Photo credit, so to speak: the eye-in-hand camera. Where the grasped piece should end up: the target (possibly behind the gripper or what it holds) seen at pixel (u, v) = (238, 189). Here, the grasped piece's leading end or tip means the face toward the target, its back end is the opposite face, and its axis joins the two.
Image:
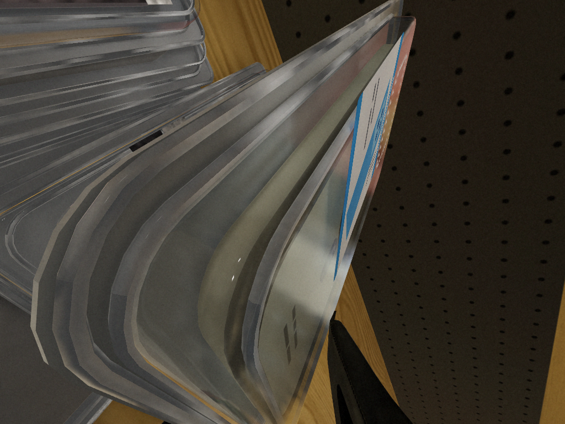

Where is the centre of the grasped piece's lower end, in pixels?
(343, 163)

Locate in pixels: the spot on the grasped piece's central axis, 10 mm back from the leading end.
(365, 167)

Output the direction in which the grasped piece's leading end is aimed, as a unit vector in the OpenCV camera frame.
[-0.90, -0.25, 0.36]

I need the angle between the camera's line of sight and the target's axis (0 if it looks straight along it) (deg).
45 deg

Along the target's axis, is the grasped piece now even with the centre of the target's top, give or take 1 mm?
No

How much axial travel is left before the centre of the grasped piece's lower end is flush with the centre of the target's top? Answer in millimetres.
60.3 mm

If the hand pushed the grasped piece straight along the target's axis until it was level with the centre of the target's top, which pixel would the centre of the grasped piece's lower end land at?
(246, 181)

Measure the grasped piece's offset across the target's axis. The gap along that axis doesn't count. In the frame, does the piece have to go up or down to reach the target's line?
It has to go down in the frame.

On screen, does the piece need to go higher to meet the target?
No

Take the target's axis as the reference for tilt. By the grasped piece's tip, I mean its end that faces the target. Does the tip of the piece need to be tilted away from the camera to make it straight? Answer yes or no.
yes

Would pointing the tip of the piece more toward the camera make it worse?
Yes

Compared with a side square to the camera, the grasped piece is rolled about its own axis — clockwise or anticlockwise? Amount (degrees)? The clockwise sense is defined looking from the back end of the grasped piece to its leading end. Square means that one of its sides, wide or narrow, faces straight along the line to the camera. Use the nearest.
Anticlockwise, 33 deg

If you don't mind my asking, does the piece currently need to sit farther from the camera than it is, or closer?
closer

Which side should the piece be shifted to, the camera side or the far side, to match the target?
The camera side, 8.0 mm.

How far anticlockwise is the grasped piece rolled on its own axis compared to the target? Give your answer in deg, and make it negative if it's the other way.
1
